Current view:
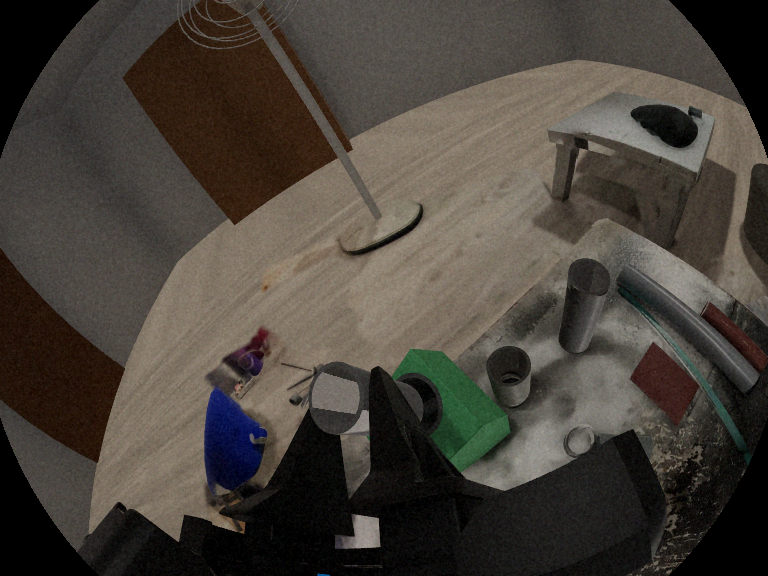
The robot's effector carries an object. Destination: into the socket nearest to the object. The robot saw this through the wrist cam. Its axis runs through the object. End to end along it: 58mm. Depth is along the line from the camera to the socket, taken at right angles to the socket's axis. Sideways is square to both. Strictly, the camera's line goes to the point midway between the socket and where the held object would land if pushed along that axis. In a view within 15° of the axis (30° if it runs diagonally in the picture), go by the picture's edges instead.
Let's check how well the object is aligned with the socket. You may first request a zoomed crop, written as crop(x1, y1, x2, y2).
crop(240, 310, 440, 510)
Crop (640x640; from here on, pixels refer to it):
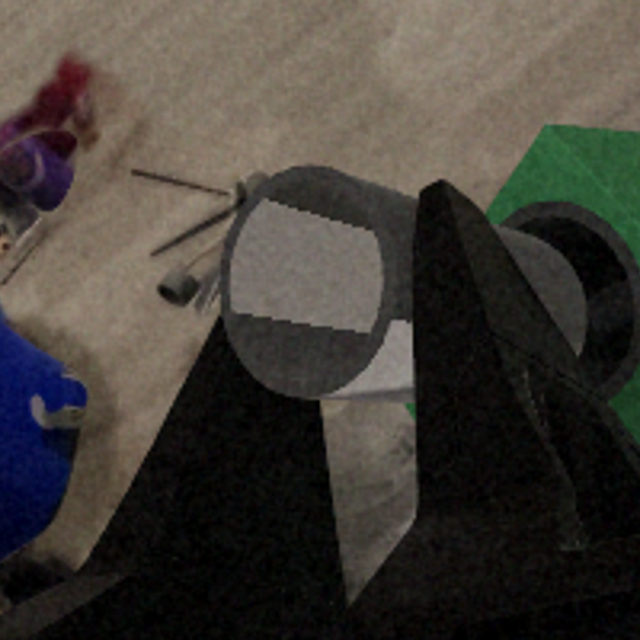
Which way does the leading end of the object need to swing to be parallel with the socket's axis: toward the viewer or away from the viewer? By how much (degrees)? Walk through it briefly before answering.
If it were straight, the object would be seen about 42° from end-on
It's seen about 30° from end-on
Its back end leans 42 - 30 = 12° toward the viewer, so its leading end points away from the viewer
So: toward, 12°
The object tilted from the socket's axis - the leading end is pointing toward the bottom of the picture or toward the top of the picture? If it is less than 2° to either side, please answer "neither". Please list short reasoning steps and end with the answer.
Leading end at [506, 317]
50 mm back along its center line: [335, 286]
If it were straight, that would be at [286, 338]
The difference has a component of 47.4 px toward the top of the picture
At about 6.56 px/mm, that's 47.4 / 6.56 = 7.2 mm
Its back end leans asin(7.2 / 50) = 8° that way, so its leading end points toward the bottom of the picture
So: down
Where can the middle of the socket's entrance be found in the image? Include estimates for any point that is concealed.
[555, 306]
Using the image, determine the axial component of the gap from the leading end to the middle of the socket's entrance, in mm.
17.2 mm
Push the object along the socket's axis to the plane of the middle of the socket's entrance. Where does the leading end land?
[562, 309]
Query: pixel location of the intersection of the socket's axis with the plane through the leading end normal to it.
[499, 313]
